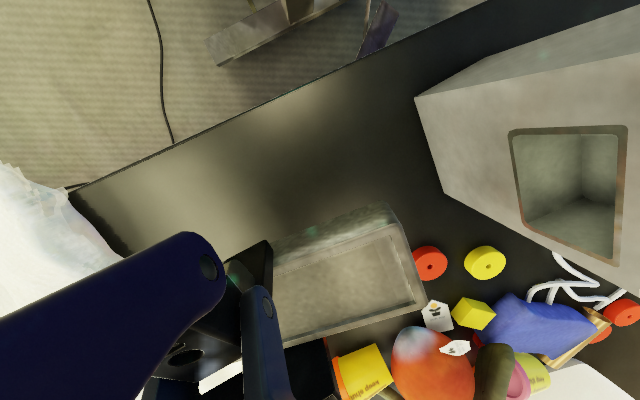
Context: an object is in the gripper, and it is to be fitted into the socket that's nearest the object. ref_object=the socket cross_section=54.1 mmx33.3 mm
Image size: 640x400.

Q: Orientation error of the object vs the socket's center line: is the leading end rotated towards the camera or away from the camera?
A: towards
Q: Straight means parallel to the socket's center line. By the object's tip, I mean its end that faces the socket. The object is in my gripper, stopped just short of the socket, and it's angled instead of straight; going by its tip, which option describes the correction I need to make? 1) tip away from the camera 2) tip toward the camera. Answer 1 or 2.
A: 1
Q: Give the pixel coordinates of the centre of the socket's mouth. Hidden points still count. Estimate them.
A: (557, 192)
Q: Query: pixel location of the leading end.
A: (406, 249)
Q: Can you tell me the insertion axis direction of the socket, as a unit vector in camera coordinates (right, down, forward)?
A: [0.88, -0.46, -0.13]
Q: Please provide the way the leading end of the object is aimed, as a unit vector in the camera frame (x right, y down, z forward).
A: [0.91, -0.36, -0.22]
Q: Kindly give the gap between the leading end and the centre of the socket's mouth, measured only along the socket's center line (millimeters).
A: 63.4 mm
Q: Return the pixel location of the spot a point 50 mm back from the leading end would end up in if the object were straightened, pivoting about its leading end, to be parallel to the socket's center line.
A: (312, 293)
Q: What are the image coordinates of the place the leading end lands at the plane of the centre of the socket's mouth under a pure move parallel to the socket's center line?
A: (545, 184)
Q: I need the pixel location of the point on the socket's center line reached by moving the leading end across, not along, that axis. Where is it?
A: (412, 258)
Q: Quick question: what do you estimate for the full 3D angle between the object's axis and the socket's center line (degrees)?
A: 8°
